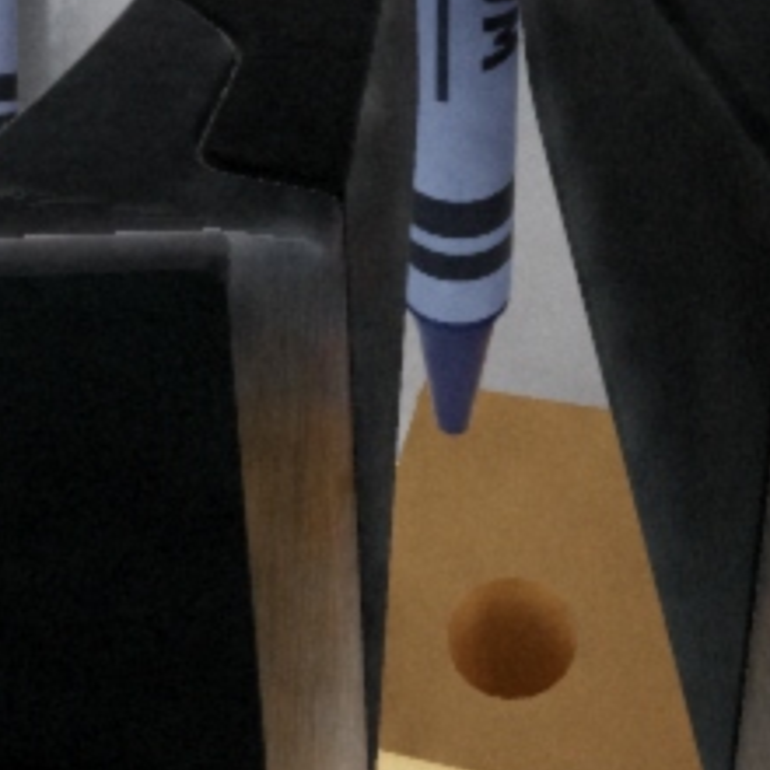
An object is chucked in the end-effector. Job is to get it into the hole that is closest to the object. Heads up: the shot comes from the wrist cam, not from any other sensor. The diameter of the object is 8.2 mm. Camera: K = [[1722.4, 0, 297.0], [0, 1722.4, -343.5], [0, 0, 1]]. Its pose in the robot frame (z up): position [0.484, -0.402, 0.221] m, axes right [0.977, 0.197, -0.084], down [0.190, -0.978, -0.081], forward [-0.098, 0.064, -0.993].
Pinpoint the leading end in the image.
(453, 426)
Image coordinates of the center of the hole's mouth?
(512, 636)
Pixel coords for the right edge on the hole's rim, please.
(576, 627)
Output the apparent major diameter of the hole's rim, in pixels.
130 px
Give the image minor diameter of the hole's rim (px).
121 px
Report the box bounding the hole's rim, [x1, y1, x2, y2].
[448, 578, 577, 699]
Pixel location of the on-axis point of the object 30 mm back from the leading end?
(457, 108)
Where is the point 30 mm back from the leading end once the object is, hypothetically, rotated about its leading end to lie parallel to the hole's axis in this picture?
(401, 116)
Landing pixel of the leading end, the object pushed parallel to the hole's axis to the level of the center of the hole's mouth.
(480, 594)
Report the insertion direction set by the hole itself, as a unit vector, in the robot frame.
[0.28, -0.82, -0.49]
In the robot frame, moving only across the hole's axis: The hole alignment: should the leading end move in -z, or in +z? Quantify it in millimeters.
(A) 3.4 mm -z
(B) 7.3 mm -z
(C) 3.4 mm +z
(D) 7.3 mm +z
C
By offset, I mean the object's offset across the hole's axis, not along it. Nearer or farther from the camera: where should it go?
nearer
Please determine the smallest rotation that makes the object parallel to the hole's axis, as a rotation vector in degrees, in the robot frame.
[2, -3, 6]
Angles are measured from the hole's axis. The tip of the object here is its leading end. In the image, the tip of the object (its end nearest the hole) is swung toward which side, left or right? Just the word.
left
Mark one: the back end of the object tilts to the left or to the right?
right
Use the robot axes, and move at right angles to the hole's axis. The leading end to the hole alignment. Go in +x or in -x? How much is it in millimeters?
+x, 2.6 mm
